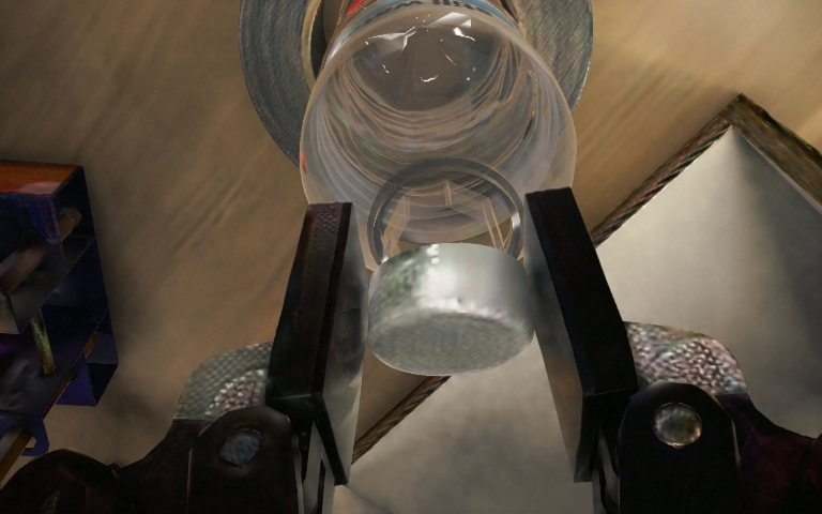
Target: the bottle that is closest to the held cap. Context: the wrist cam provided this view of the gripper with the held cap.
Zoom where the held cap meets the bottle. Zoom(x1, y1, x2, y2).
zoom(290, 140, 570, 420)
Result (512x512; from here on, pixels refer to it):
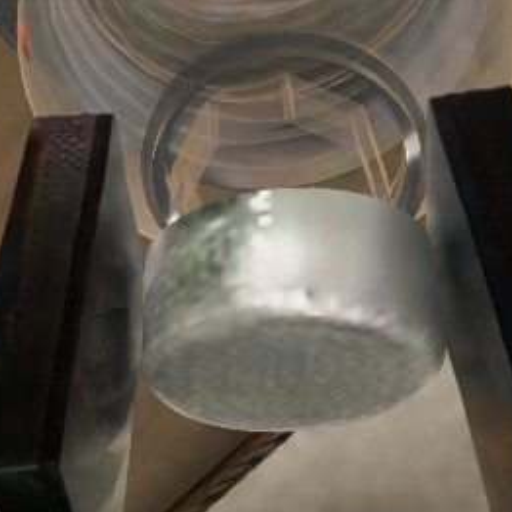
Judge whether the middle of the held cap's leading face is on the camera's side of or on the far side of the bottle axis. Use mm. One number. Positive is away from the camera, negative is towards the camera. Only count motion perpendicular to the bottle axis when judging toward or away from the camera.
0.2
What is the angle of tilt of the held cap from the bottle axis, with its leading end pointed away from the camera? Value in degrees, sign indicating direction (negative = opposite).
-29
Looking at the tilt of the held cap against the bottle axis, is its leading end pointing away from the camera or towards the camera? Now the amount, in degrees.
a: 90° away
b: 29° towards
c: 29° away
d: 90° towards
b
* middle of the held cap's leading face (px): (287, 265)
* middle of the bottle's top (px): (281, 211)
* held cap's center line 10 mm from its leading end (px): (296, 369)
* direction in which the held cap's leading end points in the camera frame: [-0.05, -0.86, 0.51]
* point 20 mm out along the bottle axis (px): (292, 337)
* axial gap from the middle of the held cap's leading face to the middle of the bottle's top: 9.0 mm
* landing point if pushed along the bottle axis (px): (282, 213)
